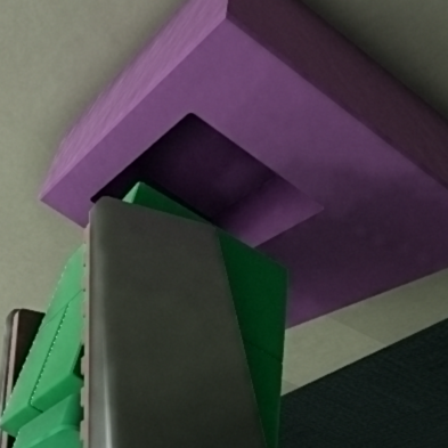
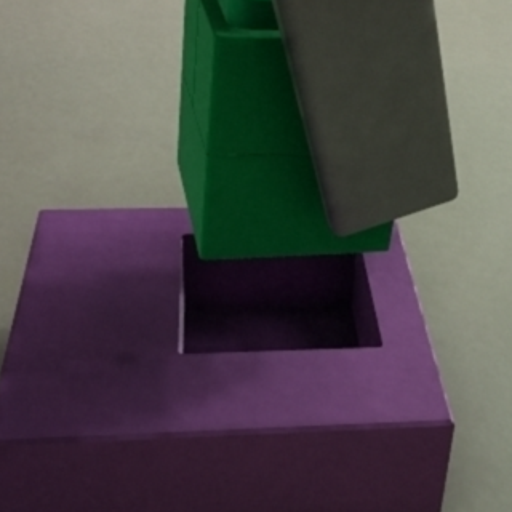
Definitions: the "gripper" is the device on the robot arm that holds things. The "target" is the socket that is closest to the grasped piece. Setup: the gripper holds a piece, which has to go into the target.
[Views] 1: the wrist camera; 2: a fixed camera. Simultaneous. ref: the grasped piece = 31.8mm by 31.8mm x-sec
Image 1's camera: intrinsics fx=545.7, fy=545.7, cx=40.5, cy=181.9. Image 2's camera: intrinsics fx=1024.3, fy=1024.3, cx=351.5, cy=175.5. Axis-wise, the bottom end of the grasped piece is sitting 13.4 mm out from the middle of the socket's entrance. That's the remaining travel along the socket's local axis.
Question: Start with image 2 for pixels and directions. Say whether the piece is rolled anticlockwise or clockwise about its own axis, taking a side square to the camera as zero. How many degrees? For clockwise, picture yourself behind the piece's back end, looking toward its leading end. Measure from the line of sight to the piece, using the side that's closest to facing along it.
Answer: anticlockwise, 15 deg
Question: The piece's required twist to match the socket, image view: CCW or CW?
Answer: CW
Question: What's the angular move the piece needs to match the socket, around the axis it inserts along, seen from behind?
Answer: 8 degrees clockwise
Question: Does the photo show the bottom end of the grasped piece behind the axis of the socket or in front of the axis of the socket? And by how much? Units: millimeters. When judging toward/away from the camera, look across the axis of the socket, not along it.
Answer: behind, 6 mm
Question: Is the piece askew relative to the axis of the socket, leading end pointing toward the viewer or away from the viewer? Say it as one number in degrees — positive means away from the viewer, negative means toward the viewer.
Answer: -2
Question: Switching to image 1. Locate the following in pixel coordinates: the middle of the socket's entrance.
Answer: (197, 203)
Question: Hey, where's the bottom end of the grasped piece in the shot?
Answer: (167, 265)
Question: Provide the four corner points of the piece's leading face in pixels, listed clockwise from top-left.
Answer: (139, 180), (290, 269), (189, 332), (67, 261)
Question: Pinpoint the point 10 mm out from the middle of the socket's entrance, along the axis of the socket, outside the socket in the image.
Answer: (193, 239)
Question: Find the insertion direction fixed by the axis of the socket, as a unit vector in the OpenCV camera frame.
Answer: [0.29, -0.68, 0.67]
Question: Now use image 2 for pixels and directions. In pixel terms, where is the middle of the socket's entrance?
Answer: (276, 287)
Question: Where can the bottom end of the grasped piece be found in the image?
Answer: (278, 204)
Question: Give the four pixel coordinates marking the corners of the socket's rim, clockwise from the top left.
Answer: (181, 234), (357, 231), (383, 347), (178, 354)
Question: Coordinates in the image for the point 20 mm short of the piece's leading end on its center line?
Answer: (289, 102)
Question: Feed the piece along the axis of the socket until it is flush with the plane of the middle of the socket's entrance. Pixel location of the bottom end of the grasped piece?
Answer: (276, 265)
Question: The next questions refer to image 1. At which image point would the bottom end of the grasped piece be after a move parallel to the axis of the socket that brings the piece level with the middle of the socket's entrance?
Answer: (175, 216)
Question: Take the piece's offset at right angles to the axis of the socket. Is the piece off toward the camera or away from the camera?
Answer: away from the camera
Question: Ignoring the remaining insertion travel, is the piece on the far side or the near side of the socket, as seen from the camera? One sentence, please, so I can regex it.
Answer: It is on the far side.
